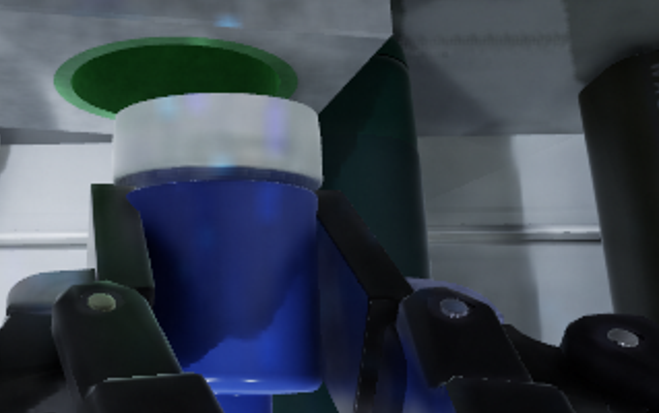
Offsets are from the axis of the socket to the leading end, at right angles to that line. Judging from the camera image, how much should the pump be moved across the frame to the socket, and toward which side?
6.5 mm toward the left

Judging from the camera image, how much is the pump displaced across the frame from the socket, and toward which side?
6.5 mm toward the right

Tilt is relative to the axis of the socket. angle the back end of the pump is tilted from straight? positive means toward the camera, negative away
-5°

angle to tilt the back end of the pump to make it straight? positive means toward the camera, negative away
+5°
